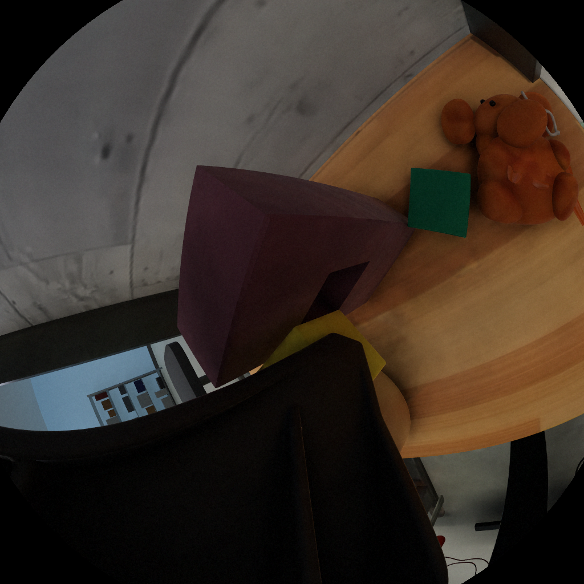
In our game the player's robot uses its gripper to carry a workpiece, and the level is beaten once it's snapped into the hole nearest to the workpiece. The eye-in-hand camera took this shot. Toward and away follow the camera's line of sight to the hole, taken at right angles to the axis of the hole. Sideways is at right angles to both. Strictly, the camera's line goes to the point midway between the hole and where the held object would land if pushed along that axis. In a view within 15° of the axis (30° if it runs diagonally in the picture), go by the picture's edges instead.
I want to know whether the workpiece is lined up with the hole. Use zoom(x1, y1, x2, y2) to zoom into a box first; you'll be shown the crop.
zoom(140, 200, 440, 500)
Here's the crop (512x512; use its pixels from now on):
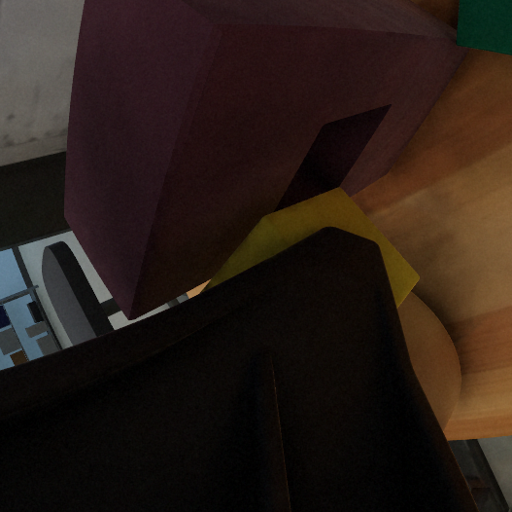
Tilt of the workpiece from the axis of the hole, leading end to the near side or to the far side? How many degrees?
2° to the near side
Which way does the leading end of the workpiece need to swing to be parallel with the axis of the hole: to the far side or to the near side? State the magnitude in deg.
2° to the far side
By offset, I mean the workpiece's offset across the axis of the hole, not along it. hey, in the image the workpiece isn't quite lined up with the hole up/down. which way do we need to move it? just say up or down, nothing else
up
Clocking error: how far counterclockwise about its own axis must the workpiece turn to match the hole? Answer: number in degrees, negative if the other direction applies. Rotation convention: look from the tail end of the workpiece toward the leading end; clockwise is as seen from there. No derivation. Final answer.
8
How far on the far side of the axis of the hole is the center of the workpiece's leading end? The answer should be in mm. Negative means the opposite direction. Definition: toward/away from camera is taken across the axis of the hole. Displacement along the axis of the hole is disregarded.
-5
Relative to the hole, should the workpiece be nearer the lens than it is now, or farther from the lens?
Farther
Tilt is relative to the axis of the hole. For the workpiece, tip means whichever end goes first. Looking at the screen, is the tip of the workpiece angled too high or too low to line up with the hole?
Too high
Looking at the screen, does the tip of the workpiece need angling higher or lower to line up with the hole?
Lower
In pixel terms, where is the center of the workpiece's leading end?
(269, 240)
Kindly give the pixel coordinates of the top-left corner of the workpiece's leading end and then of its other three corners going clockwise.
(262, 215), (340, 185), (274, 257), (195, 296)
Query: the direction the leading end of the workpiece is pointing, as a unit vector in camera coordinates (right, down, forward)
[-0.60, -0.70, 0.38]
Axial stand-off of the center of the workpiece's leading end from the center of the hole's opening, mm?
4 mm
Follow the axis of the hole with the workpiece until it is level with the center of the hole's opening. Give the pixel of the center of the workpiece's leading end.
(259, 229)
